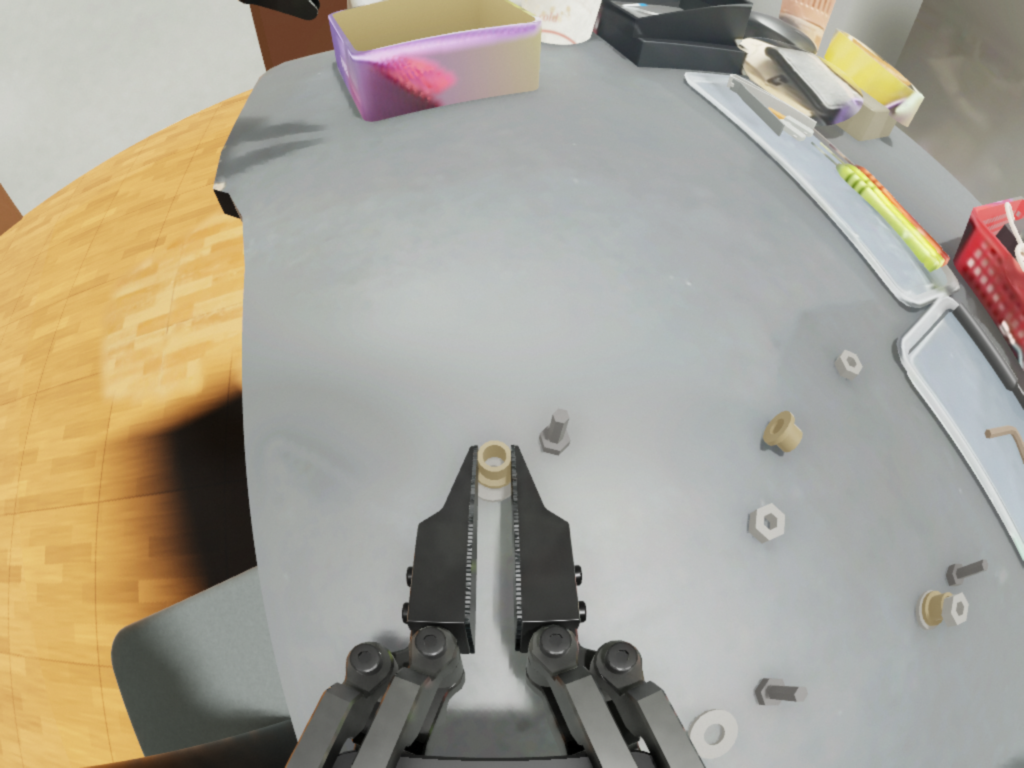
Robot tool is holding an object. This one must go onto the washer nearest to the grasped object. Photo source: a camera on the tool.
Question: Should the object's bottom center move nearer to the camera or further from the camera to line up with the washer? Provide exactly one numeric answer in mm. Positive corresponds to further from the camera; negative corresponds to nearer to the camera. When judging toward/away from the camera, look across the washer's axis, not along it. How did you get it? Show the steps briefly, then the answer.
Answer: Bottom at [494, 467], washer at [492, 475]
Gap along the axis ≈ 1.4 mm
Pushed straight on, it lands at [494, 468]
Its miss has a component of 6.8 px further from the camera
Scale that way ≈ 3.04 px/mm
Offset = 6.8 / 3.04 = 2.2 mm
=> -2.2
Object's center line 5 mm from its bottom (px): [494, 461]
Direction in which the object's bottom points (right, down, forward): [-0.03, 0.53, 0.85]
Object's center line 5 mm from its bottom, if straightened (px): [494, 461]
